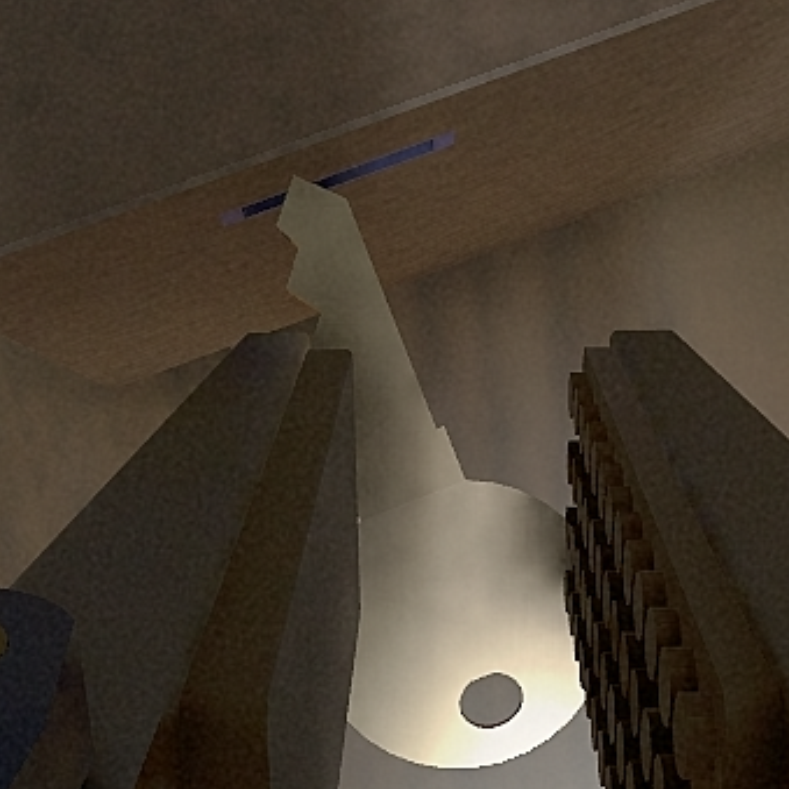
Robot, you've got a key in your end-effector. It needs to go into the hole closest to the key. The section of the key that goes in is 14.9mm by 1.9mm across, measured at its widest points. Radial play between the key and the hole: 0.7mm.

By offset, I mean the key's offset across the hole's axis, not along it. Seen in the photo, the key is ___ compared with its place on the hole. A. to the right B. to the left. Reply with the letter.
B

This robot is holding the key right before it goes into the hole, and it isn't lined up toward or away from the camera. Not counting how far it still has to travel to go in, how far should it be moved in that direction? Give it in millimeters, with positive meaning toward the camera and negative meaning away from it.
-10 mm
